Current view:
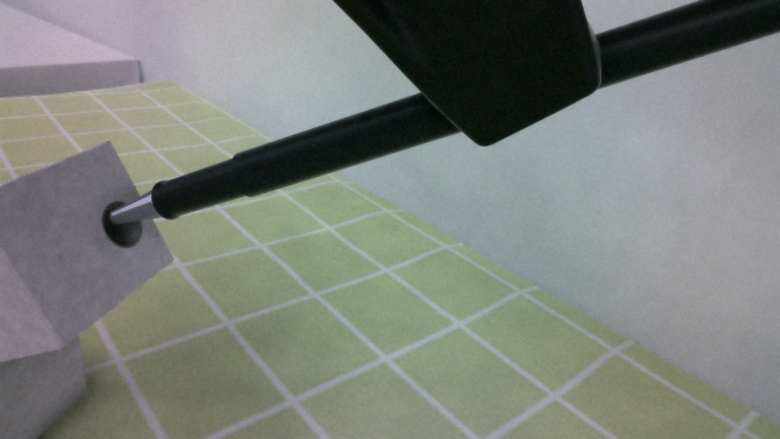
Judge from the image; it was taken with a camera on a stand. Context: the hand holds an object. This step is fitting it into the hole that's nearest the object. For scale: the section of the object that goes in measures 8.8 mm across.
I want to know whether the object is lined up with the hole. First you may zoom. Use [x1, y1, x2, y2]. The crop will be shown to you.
[30, 150, 220, 340]
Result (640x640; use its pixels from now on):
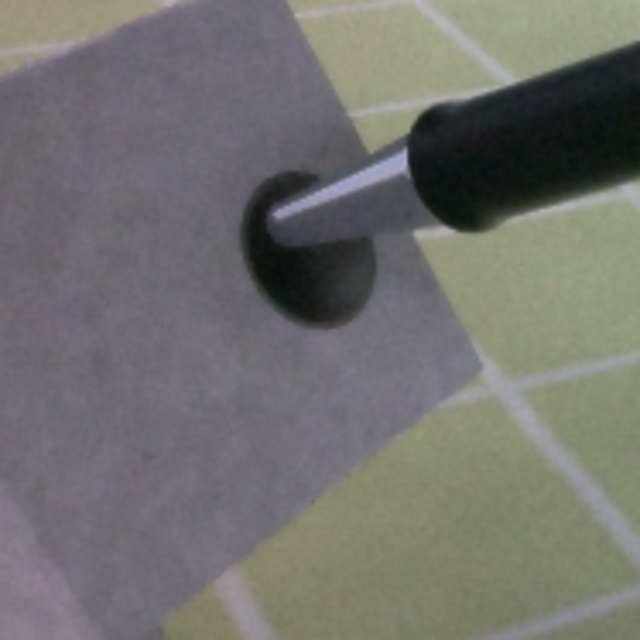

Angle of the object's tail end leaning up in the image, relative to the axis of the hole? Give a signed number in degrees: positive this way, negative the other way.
0

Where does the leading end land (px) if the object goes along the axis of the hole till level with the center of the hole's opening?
(255, 234)

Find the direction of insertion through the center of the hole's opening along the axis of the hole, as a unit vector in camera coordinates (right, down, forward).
[-0.90, 0.24, 0.37]

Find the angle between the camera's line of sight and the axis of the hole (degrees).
44

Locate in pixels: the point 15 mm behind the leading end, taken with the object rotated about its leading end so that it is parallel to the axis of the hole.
(451, 170)

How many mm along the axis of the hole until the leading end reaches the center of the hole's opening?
3 mm

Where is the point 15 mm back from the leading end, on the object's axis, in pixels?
(454, 171)

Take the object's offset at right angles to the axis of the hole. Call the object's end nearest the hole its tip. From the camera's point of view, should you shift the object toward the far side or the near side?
The far side

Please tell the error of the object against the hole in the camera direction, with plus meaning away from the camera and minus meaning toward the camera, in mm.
-4 mm

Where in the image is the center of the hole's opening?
(310, 250)

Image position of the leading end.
(283, 225)

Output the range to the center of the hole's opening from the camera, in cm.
14.8 cm

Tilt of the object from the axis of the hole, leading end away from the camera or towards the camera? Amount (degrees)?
1° towards
